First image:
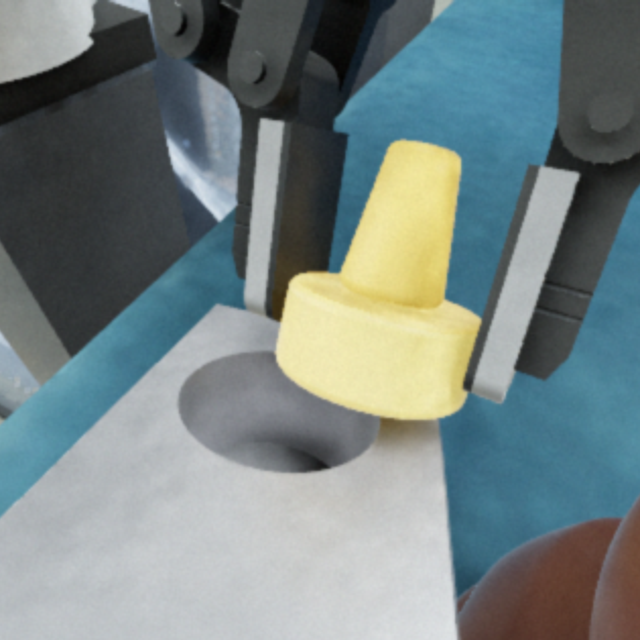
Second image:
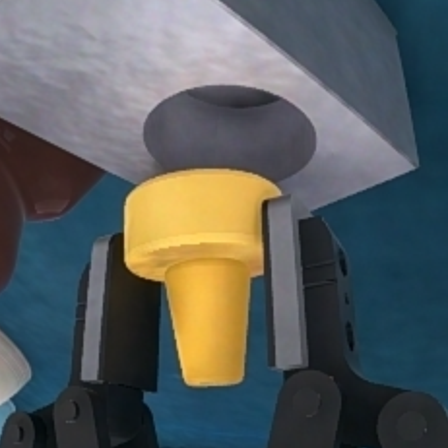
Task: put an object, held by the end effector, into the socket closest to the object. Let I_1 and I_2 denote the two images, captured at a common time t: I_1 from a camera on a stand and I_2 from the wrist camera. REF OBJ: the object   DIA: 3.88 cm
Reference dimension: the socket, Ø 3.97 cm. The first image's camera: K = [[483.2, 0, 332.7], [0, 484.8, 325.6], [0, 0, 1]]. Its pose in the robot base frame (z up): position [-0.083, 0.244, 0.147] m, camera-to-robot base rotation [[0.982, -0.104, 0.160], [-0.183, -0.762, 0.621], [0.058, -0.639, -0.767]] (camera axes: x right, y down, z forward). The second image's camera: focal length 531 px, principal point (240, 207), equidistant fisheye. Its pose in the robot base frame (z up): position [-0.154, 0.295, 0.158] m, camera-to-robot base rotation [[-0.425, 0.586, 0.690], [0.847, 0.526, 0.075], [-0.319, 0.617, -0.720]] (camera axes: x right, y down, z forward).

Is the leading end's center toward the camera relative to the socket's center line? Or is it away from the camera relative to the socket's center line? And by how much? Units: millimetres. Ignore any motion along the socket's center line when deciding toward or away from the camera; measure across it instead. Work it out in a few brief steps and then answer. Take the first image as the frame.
The first image: leading end at (368, 376), socket at (282, 401)
The second image: leading end at (203, 199), socket at (229, 143)
Let g be the gap along the axis, d the offset away from the first image's camera, and s the offset to the right in the first image
s ≈ 16.0 mm
In the first image it looks 7.3 mm out along the axis: 0.82 g + 0.57 d - 0.06 s = 7.3
In the second image it looks -5.4 mm across the axis (right is positive): 0.78 d - 0.62 s = -5.4
Solving: g = 6.0 mm, d = 5.8 mm
Answer: Away, 5.8 mm
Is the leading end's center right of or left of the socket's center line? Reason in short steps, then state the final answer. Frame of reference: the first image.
Leading end at (368, 376), socket at (282, 401)
Gap along the axis ≈ 6.0 mm
Pushed straight in, it lands at (362, 401)
Its miss has a component of 78.3 px right
Scale that way ≈ 4.9 px/mm
Offset = 78.3 / 4.9 = 16.0 mm
Answer: Right
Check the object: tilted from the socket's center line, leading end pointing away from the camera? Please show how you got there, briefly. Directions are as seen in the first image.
If it were straight, the object would be seen about 60° from end-on
It's seen about 71° from end-on
Its back end leans 71 - 60 = 11° away from the camera, so its leading end points toward the camera
Answer: No
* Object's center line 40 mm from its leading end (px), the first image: (419, 176)
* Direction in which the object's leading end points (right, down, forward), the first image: [-0.22, 0.94, 0.25]
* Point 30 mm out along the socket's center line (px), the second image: (220, 265)
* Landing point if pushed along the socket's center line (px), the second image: (205, 179)
